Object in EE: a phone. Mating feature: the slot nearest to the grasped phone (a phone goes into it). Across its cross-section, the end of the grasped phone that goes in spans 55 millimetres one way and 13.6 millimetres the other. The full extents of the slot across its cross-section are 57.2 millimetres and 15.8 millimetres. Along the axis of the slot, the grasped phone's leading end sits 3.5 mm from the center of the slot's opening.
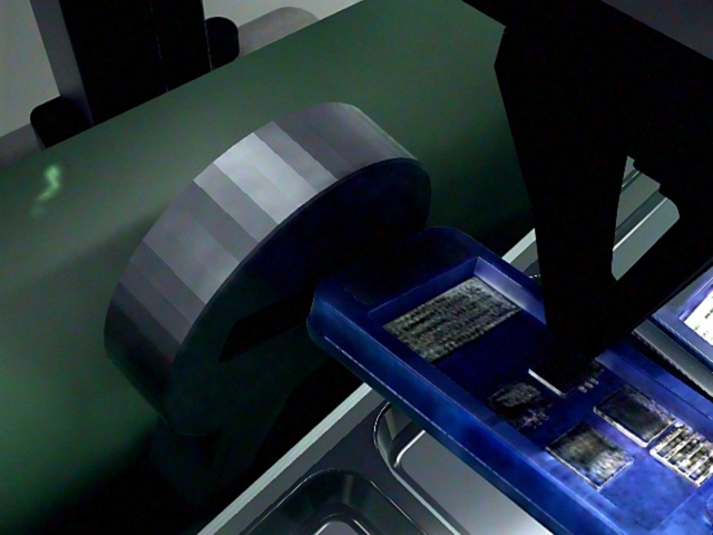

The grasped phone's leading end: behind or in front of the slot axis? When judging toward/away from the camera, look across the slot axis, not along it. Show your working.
Leading end at (371, 269), slot at (306, 303)
Gap along the axis ≈ 3.5 mm
Pushed straight in, it lands at (362, 260)
Its miss has a component of 11.3 px away from the viewer
Scale that way ≈ 1.37 px/mm
Offset = 11.3 / 1.37 = 8.2 mm
Answer: behind
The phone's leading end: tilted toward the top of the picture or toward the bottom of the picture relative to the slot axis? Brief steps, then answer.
Leading end at (371, 269)
50 mm back along its center line: (523, 381)
If it were straight, that would be at (515, 402)
The difference has a component of 19.5 px toward the top of the picture
At about 4.19 px/mm, that's 19.5 / 4.19 = 4.7 mm
Its rear end leans asin(4.7 / 50) = 5° that way, so its leading end points toward the bottom of the picture
Answer: down
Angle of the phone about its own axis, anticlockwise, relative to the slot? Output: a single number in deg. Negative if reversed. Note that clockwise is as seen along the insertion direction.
+1
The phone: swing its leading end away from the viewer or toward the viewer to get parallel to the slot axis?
toward
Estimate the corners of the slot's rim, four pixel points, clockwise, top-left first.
(233, 323), (389, 244), (369, 286), (215, 367)
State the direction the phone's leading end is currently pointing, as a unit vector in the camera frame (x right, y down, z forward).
[-0.71, -0.53, 0.47]
